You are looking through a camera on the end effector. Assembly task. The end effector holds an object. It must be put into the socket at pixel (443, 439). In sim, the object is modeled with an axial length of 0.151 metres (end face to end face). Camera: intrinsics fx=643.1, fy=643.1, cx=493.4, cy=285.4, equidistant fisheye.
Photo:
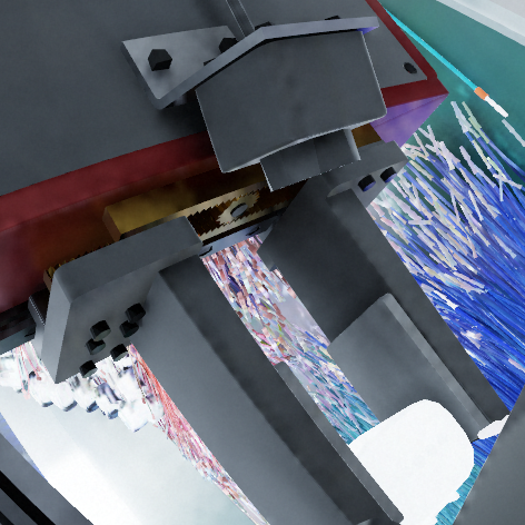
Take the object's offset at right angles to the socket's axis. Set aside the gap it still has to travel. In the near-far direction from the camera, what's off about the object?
It's too near the camera.
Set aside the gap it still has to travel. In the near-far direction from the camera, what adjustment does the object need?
Move it farther from the camera.
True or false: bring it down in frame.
False
